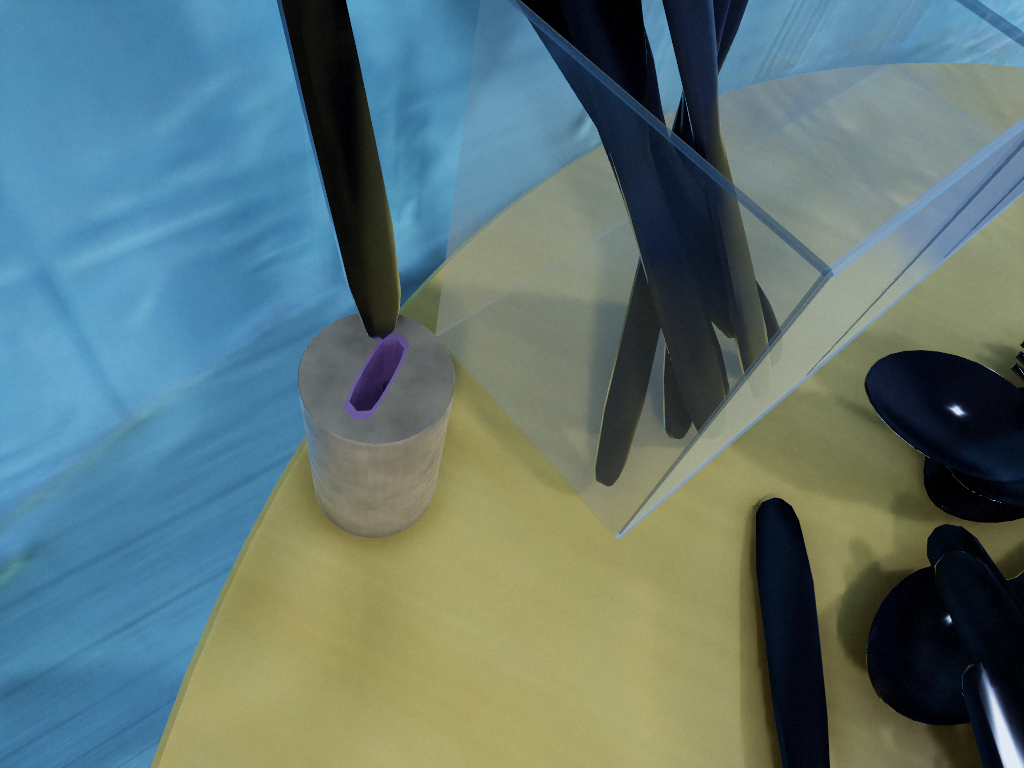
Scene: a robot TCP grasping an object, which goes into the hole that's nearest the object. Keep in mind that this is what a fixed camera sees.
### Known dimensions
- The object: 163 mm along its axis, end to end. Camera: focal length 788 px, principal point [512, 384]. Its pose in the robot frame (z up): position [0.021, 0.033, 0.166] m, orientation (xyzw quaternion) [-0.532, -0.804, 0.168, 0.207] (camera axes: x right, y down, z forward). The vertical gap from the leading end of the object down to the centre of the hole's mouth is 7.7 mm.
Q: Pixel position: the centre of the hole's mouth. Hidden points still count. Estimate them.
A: [377, 374]

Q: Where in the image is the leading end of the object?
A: [386, 328]

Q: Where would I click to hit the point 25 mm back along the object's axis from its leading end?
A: [365, 226]

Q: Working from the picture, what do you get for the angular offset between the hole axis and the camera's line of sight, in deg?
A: 30 degrees

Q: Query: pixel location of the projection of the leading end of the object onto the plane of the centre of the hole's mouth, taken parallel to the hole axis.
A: [385, 351]

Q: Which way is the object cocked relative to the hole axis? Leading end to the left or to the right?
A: Right

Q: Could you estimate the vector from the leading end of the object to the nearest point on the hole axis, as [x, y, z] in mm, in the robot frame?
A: [5.0, 0.8, 0.0]

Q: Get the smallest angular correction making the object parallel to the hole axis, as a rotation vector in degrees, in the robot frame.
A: [-8, 0, 0]

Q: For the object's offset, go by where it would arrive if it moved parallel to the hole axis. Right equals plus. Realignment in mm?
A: -1 mm

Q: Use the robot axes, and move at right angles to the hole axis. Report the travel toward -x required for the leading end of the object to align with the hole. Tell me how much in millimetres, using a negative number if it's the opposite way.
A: -5

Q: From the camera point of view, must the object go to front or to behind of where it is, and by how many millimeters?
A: To front, 5 mm

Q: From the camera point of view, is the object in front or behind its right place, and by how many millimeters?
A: Behind, 5 mm

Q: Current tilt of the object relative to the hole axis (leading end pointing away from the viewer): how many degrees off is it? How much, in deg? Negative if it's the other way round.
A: -3

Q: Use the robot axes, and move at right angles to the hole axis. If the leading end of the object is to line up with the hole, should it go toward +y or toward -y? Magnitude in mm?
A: +y, 1 mm

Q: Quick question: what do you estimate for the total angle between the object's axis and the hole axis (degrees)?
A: 9 degrees
